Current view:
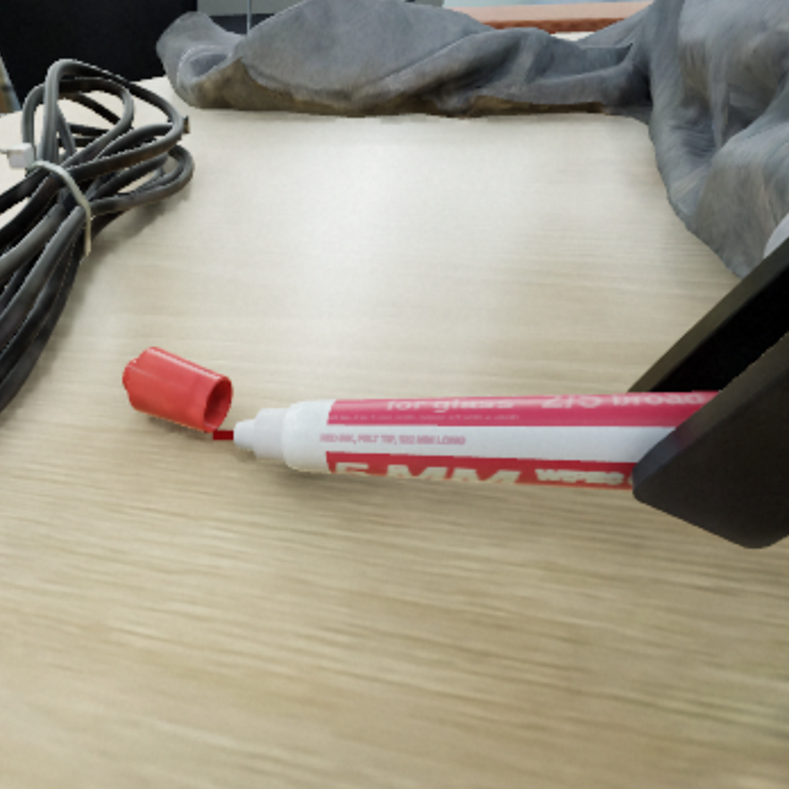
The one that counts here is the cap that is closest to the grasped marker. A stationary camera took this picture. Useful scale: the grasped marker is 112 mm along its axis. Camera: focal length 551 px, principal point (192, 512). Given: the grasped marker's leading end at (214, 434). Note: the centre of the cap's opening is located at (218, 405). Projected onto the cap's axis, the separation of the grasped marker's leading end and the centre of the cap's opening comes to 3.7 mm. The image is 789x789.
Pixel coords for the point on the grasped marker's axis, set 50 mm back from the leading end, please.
(426, 438)
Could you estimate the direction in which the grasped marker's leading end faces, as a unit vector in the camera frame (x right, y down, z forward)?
[-0.87, -0.09, 0.49]
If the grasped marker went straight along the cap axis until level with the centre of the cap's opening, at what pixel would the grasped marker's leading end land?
(202, 430)
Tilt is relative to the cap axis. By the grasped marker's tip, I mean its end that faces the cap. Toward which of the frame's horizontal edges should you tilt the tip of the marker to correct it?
Toward the top edge
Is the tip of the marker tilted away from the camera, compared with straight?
Yes
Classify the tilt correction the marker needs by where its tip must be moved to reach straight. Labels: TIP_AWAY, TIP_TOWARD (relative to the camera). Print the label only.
TIP_TOWARD
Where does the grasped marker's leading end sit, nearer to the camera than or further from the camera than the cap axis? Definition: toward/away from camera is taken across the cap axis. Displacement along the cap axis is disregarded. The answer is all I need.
nearer
